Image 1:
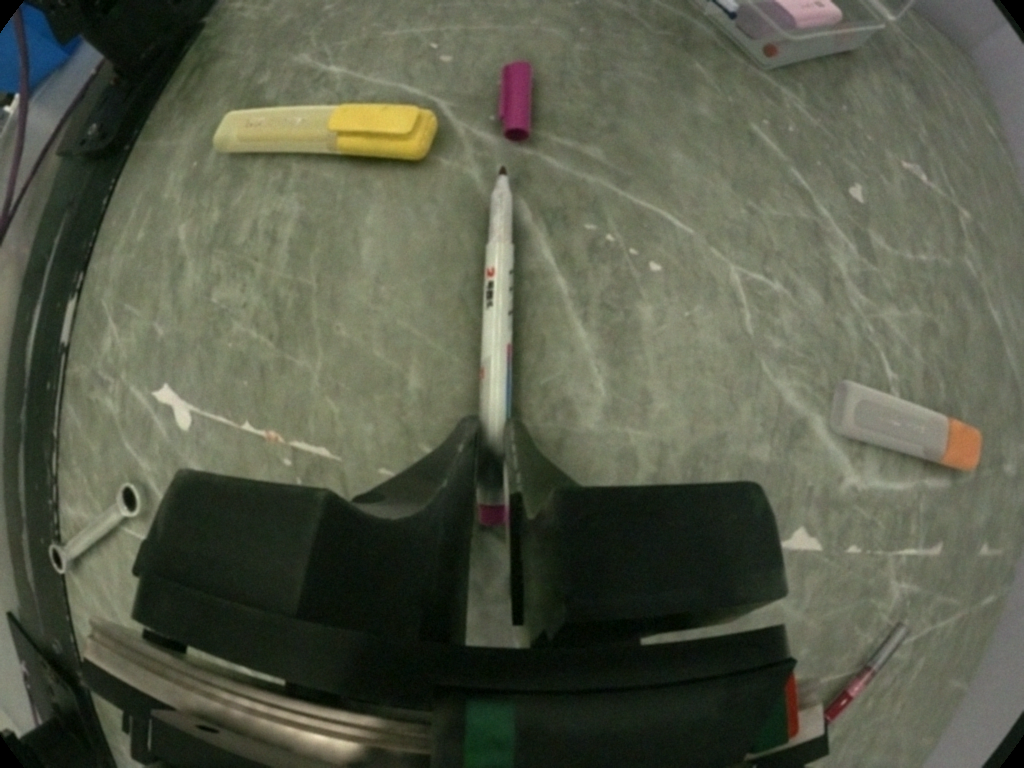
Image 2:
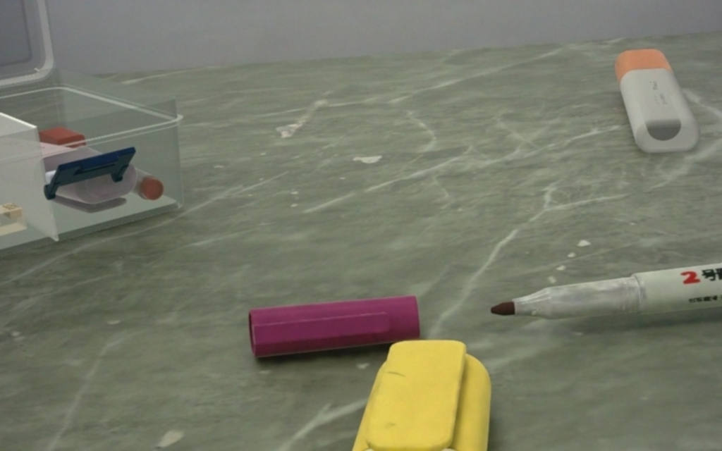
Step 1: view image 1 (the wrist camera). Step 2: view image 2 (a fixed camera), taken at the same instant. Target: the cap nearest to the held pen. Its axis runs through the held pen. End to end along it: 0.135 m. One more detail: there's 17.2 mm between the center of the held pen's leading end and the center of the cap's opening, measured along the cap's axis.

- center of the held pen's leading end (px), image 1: [503, 165]
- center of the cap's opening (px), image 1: [516, 134]
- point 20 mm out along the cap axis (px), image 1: [515, 174]
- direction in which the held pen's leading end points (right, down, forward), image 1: [0.03, -1.00, 0.06]
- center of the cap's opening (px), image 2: [417, 317]
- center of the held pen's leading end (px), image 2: [490, 310]
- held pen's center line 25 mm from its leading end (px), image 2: [594, 298]
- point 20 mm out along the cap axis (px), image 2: [498, 308]
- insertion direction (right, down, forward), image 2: [-1.00, 0.10, -0.01]
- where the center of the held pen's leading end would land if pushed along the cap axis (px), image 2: [418, 317]
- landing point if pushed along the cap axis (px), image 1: [504, 132]
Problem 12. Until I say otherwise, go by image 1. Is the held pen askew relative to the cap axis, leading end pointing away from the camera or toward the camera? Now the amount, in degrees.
1 degree away
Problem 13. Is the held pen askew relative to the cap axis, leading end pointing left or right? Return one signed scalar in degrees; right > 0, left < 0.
0
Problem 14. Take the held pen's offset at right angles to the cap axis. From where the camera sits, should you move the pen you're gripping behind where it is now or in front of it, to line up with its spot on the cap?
Behind
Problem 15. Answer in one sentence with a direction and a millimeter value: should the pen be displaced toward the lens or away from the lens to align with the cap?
It should be displaced 1.6 mm away from the lens.
